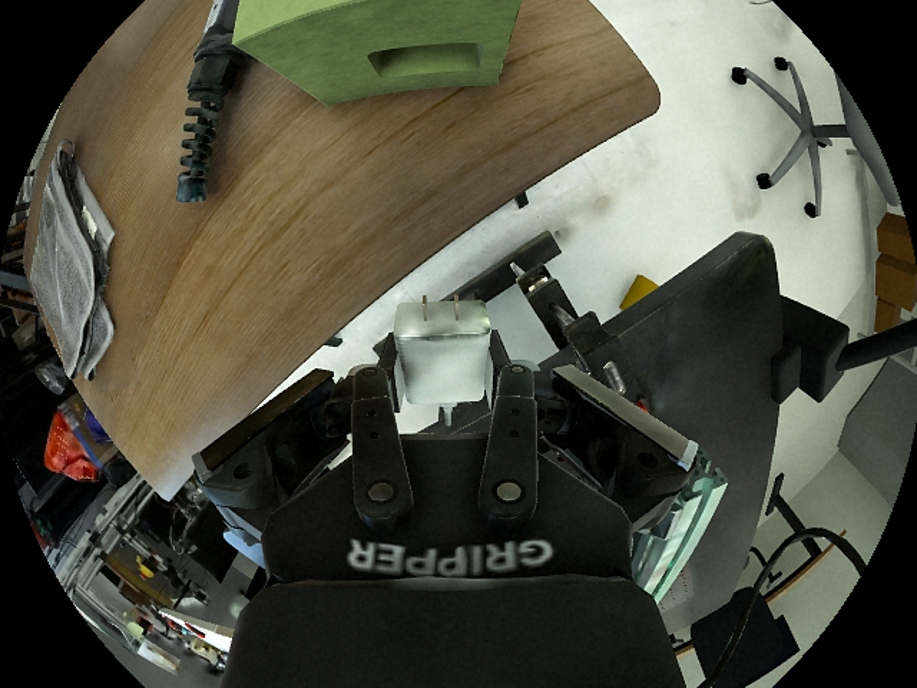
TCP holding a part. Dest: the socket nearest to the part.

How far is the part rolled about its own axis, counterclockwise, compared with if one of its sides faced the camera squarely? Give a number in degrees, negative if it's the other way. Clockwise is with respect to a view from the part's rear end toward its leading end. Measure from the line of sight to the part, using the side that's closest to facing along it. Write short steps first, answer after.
Across its leading end, its midline runs from (422, 299) to (458, 298)
Square to the camera, that would run from (422, 300) to (458, 298)
So it's rolled about 2° counterclockwise
Answer: 2
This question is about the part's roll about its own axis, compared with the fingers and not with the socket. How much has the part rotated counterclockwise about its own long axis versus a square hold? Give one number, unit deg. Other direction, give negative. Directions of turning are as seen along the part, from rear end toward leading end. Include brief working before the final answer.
Across its leading end, its midline runs from (422, 299) to (458, 298)
Square in the fingers, that would run from (422, 299) to (458, 298)
So it's rolled about 0°
Answer: 0
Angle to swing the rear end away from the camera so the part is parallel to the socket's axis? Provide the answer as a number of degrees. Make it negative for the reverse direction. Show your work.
If it were straight, the part would be seen about 104° from end-on
It's seen about 128° from end-on
Its rear end leans 128 - 104 = 24° away from the camera, so its leading end points towards the camera
Answer: -24
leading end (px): (440, 299)
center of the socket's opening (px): (427, 60)
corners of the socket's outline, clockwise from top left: (364, 53), (484, 41), (480, 70), (381, 79)
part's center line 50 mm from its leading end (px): (444, 378)
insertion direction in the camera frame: [-0.05, -0.92, -0.38]
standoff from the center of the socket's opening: 98.8 mm
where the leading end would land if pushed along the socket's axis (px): (426, 56)
